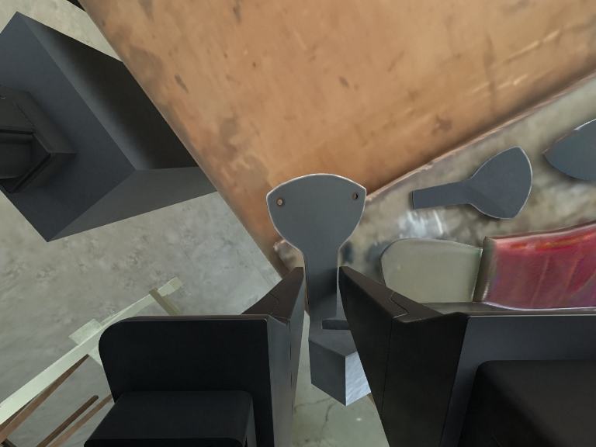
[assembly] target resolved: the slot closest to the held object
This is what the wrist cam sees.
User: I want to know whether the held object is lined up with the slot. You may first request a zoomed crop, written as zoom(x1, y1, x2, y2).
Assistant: zoom(240, 220, 410, 390)
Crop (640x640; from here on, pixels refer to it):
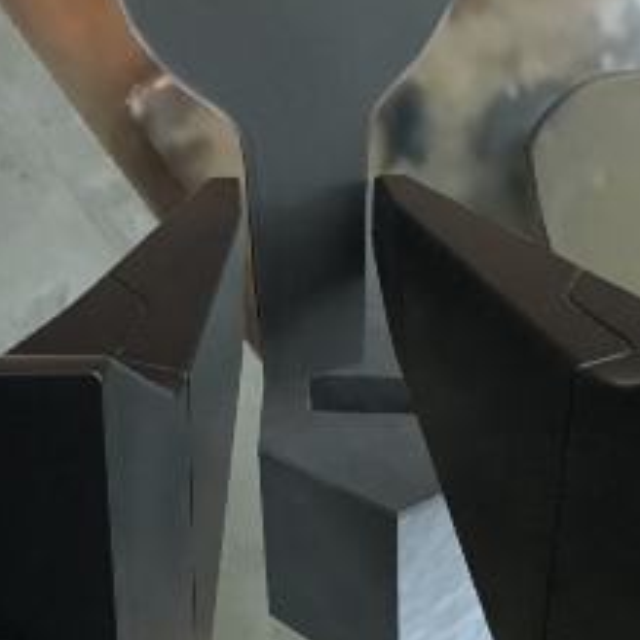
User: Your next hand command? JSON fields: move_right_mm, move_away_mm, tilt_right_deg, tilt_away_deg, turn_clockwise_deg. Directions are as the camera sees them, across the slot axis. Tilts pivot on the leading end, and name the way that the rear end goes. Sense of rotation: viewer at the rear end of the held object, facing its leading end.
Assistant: {"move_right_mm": 9.6, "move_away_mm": 2.9, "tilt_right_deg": 0, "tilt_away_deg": -5, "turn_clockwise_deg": 23}
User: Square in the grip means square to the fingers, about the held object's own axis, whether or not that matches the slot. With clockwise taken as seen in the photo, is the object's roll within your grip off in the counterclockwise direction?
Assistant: Yes
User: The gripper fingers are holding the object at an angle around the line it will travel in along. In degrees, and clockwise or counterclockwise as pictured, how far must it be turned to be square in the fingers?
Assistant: 16 degrees, clockwise
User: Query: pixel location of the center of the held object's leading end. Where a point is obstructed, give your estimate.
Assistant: (314, 374)
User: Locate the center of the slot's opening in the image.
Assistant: (385, 394)
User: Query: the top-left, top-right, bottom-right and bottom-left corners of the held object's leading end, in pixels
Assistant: (263, 383), (360, 360), (364, 365), (266, 389)
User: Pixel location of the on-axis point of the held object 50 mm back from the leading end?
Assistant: (300, 18)
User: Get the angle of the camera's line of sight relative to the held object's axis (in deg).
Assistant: 55°
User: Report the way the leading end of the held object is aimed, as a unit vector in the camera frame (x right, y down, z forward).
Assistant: [0.06, 0.98, 0.20]
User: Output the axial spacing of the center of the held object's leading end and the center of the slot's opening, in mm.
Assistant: 5.3 mm
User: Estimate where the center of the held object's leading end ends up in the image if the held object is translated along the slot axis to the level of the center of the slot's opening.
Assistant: (315, 406)
